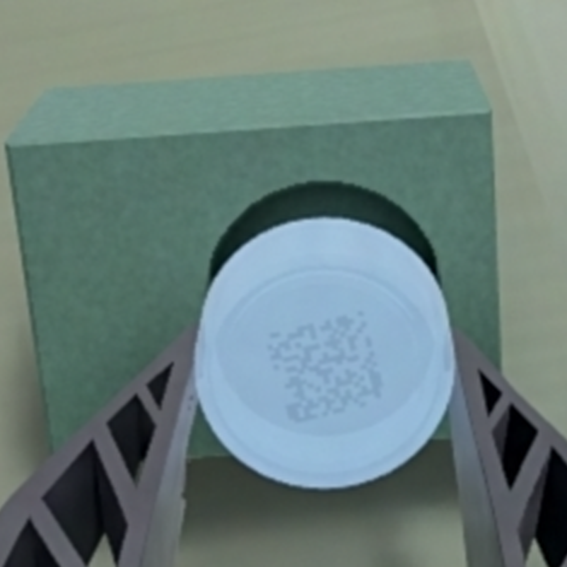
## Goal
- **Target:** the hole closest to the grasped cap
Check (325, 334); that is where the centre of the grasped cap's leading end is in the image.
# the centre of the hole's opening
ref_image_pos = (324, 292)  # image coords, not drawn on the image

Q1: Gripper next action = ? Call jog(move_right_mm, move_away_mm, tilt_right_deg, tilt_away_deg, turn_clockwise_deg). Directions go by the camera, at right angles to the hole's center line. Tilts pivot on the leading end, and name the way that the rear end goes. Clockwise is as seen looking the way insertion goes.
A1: jog(-0.1, -0.1, 0, 1, 0)
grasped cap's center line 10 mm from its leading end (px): (324, 366)
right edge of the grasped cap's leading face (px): (448, 333)
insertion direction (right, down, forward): [-0.05, -0.29, 0.96]
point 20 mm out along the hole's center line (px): (324, 353)
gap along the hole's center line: 14.1 mm
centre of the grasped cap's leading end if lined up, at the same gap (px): (324, 333)
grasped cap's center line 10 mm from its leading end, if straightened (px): (325, 367)
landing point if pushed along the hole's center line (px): (324, 293)
